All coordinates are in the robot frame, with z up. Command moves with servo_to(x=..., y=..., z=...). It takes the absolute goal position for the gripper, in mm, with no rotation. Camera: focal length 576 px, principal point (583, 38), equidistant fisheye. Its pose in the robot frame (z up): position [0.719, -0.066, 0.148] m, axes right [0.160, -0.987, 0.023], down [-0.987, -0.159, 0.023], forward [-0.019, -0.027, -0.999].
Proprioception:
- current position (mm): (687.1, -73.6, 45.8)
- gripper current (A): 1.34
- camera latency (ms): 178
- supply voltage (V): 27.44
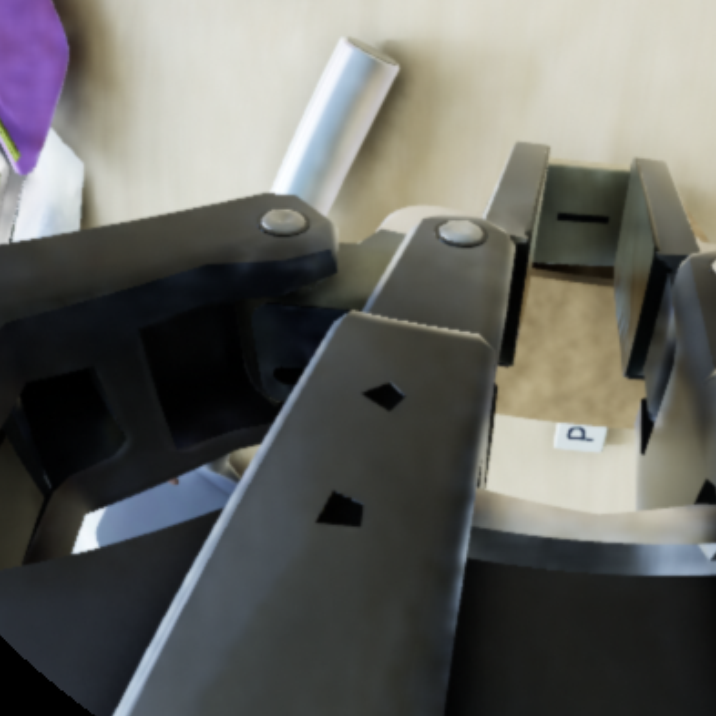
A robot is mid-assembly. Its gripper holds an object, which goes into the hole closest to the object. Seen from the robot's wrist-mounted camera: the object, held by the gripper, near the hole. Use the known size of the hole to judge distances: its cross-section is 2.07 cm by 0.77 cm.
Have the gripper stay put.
servo_to(x=687.1, y=-73.6, z=45.8)
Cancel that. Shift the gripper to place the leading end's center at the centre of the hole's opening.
servo_to(x=684.6, y=-76.2, z=43.2)
